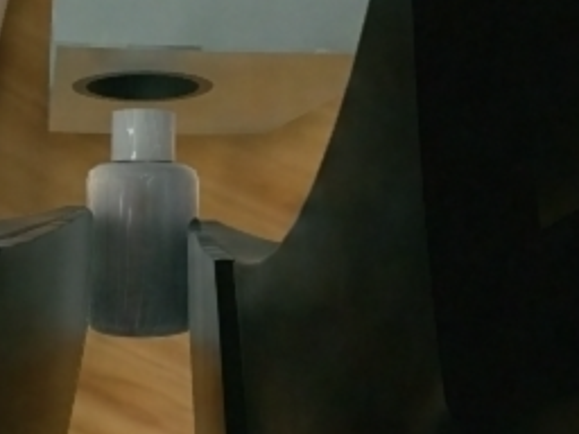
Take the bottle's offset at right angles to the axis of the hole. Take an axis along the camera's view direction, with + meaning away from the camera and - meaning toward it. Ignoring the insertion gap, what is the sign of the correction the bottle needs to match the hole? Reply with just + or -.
+

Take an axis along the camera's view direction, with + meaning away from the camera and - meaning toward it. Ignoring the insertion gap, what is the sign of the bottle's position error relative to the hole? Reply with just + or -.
-

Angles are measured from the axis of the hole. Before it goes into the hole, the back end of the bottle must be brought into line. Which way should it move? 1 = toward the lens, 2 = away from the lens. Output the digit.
1

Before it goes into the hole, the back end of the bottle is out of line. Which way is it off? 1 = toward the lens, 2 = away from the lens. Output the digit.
2

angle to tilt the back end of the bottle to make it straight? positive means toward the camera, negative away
+4°
